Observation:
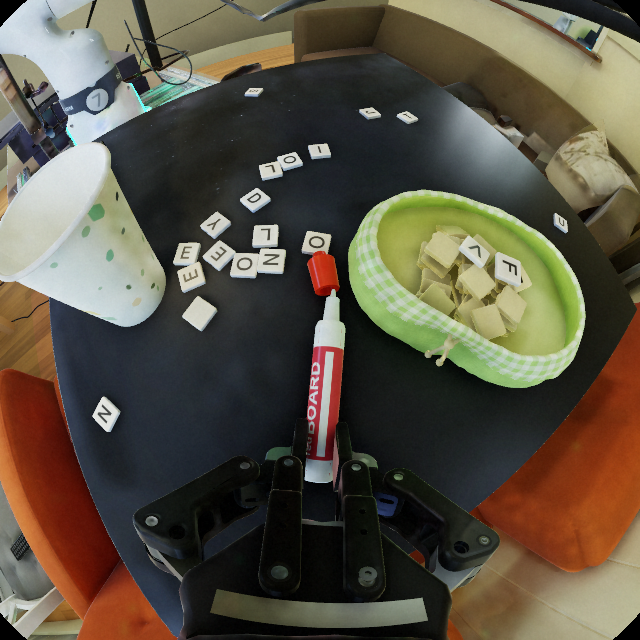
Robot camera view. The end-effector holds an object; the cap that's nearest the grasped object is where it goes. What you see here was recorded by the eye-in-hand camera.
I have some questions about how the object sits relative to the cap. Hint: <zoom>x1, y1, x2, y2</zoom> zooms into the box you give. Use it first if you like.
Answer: <zoom>300, 250, 400, 350</zoom>
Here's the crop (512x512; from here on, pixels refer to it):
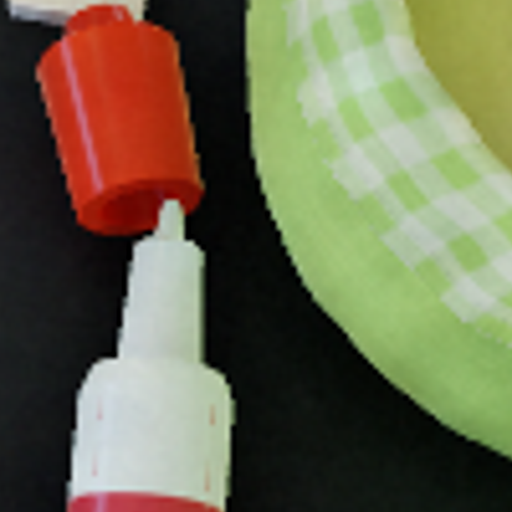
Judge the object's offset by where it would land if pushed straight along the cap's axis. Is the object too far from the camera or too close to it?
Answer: Too close to the camera, by 5.9 mm.
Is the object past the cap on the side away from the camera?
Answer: No
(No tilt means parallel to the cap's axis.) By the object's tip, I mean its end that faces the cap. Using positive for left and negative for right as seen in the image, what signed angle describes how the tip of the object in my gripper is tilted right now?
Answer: -16°
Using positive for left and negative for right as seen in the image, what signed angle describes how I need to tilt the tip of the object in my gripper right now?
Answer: 16°
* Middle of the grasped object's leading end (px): [172, 202]
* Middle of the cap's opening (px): [140, 207]
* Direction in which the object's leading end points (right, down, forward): [0.09, -0.95, 0.29]
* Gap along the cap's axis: 3.0 mm
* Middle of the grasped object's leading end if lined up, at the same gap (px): [145, 228]
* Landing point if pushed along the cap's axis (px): [167, 180]
